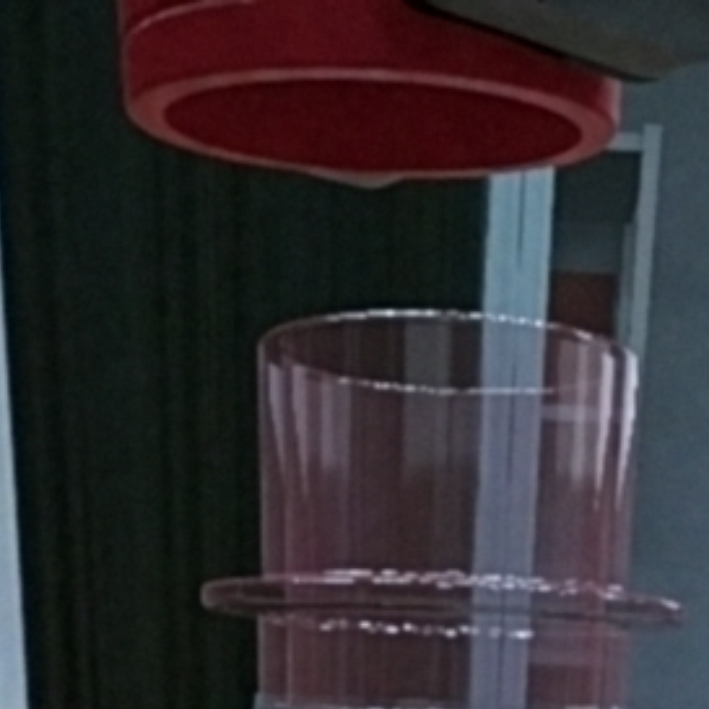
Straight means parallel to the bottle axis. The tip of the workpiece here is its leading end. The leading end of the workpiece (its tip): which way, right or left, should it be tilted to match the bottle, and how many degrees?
Left, 2°

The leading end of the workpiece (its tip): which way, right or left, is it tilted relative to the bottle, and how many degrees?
Right, 2°

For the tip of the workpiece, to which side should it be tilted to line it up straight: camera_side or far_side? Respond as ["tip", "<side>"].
["tip", "camera_side"]

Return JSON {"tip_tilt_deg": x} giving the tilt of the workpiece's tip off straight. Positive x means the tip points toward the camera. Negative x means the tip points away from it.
{"tip_tilt_deg": -6}

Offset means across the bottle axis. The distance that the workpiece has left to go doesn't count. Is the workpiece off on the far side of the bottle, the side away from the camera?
No

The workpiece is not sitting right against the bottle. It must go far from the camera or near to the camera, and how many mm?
Far from the camera, by 2.4 mm.

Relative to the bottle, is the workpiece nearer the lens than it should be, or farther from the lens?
Nearer

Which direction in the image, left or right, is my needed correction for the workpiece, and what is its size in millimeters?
Right, 5.1 mm

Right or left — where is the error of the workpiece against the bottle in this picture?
Left
